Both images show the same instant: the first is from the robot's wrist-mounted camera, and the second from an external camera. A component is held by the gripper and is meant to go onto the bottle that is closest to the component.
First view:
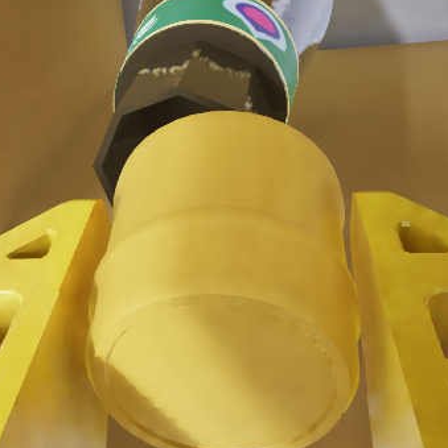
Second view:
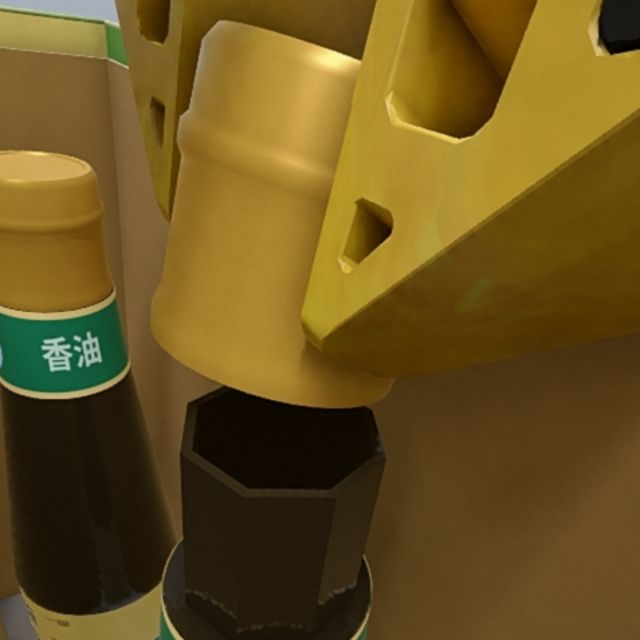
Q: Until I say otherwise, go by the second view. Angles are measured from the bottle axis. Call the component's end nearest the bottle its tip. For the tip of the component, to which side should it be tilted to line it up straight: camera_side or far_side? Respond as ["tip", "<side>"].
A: ["tip", "far_side"]
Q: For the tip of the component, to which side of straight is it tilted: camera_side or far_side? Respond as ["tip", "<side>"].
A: ["tip", "camera_side"]
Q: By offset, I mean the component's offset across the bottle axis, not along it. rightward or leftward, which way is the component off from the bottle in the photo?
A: leftward
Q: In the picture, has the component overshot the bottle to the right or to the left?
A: It has overshot to the left.
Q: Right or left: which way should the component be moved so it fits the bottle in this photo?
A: right
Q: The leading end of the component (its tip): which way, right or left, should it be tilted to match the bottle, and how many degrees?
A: Right, 10°
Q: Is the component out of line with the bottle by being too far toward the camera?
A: No
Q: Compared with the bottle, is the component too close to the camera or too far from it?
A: Too far
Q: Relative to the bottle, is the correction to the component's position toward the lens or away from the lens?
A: Toward the lens
